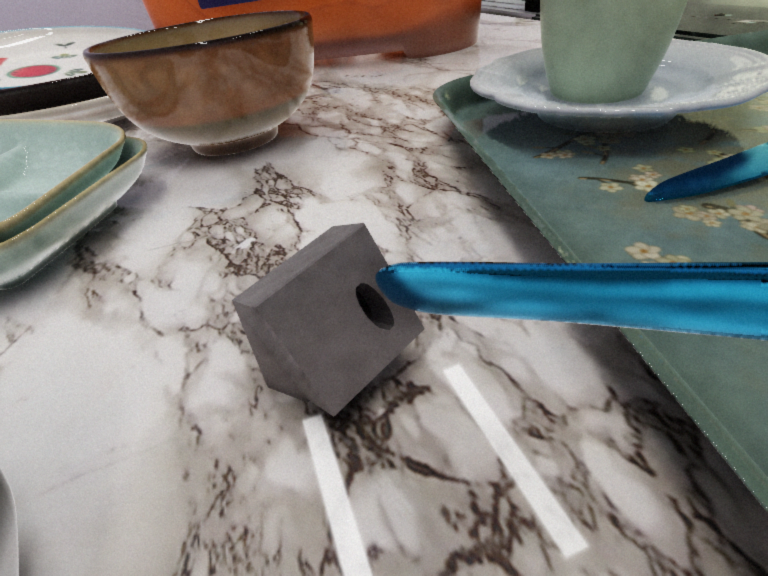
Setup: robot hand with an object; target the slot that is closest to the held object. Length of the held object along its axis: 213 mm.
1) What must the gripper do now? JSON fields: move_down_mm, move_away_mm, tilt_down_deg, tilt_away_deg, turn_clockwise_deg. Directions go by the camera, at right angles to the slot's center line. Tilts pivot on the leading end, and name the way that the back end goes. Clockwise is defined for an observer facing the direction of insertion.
{"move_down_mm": 4.7, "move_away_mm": 8.8, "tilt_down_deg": 0, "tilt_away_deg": -1, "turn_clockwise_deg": 0}
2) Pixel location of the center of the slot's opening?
(375, 307)
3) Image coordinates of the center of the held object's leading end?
(381, 287)
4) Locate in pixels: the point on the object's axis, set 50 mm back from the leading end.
(626, 313)
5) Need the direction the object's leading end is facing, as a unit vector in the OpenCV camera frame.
[-0.55, -0.06, 0.83]
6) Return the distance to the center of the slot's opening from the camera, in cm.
10.9 cm
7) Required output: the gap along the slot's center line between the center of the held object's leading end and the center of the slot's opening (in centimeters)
1.5 cm
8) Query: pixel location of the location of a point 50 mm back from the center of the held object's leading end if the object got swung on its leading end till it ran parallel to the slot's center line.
(623, 316)
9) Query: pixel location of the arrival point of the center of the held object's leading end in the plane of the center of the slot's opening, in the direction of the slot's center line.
(347, 283)
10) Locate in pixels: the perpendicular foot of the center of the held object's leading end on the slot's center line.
(412, 314)
